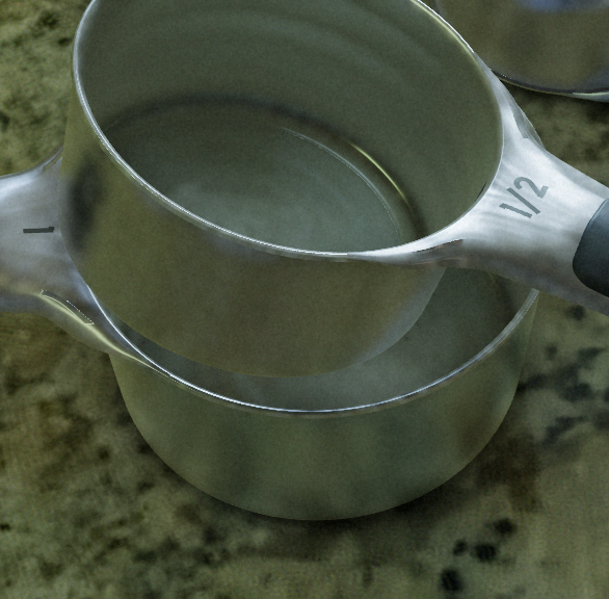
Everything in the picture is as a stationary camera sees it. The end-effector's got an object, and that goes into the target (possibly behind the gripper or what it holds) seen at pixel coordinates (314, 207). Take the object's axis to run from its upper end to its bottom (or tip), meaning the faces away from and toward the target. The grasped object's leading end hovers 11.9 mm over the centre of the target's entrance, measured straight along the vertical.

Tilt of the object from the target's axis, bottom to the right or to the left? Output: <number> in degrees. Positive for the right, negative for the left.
-15.6
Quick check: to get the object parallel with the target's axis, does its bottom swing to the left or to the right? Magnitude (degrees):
right, 15.6°
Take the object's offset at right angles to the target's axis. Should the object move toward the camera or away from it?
away
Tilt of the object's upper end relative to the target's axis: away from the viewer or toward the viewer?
away
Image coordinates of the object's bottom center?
[246, 236]
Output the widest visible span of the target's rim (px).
472 px
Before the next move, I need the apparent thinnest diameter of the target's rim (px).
381 px
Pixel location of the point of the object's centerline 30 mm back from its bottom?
[287, 112]
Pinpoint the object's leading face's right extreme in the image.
[430, 260]
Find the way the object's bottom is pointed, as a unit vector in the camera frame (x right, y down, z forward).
[-0.29, 0.66, 0.69]
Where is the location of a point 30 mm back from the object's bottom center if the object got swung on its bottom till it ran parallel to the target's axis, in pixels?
[238, 129]
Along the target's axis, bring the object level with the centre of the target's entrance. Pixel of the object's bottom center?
[249, 275]
